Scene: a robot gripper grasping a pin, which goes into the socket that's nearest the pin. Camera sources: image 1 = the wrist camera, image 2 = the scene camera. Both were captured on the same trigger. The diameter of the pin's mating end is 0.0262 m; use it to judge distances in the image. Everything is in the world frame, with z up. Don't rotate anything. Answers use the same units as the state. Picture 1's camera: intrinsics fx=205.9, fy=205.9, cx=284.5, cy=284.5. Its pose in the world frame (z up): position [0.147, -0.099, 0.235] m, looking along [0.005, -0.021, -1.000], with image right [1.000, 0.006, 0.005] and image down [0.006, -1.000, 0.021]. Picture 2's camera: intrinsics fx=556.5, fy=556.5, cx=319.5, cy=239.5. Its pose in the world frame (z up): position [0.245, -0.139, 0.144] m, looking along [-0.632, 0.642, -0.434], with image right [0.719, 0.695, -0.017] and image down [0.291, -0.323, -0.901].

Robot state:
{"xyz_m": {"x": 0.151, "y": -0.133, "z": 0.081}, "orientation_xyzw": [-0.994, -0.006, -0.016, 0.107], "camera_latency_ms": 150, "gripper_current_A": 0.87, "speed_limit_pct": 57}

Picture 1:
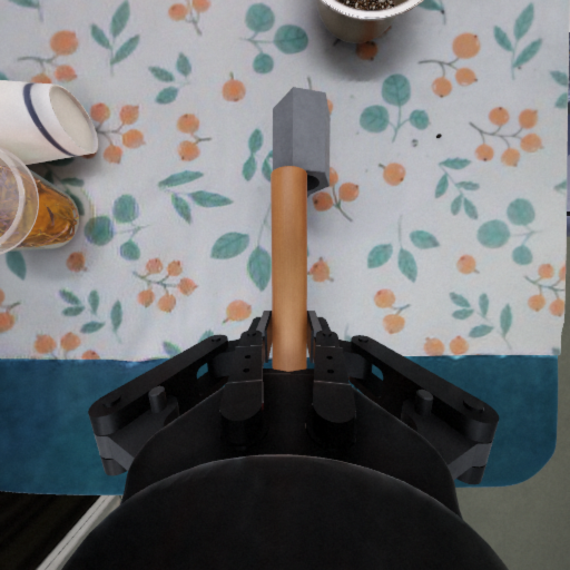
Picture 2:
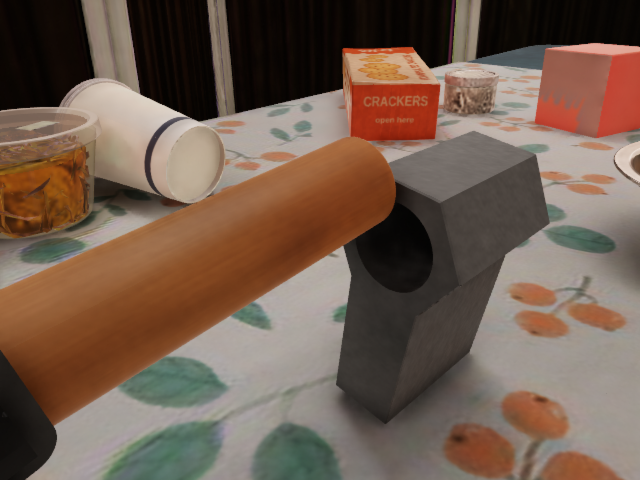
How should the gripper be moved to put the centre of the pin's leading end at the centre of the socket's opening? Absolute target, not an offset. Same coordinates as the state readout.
{"x": 0.161, "y": -0.131, "z": 0.063}
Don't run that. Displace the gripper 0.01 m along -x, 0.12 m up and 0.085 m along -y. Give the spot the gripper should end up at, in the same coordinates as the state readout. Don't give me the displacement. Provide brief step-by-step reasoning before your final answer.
Now at {"x": 0.151, "y": -0.133, "z": 0.081}
Move by {"x": -0.010, "y": -0.085, "z": 0.120}
x: 0.151 - 0.010 = 0.141
y: -0.133 - 0.085 = -0.218
z: 0.081 + 0.120 = 0.201
So: {"x": 0.141, "y": -0.218, "z": 0.201}
